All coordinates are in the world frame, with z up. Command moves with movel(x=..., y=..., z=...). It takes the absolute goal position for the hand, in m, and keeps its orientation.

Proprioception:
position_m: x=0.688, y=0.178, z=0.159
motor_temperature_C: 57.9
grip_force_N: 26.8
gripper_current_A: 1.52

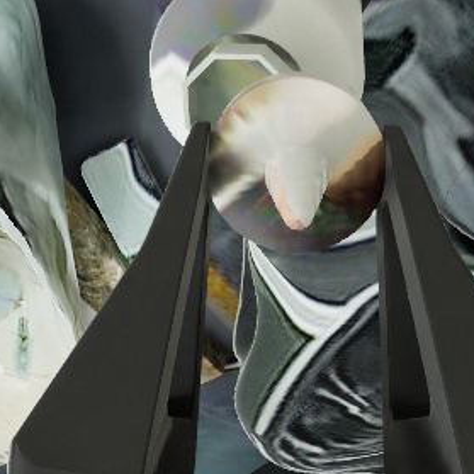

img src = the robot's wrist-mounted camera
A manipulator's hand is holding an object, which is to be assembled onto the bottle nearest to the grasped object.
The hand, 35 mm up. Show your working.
Now at x=0.688, y=0.178, z=0.159
Move by x=0.000, y=0.000, z=0.035
x: 0.688 + 0.000 = 0.688
y: 0.178 + 0.000 = 0.178
z: 0.159 + 0.035 = 0.194
Answer: movel(x=0.688, y=0.178, z=0.194)
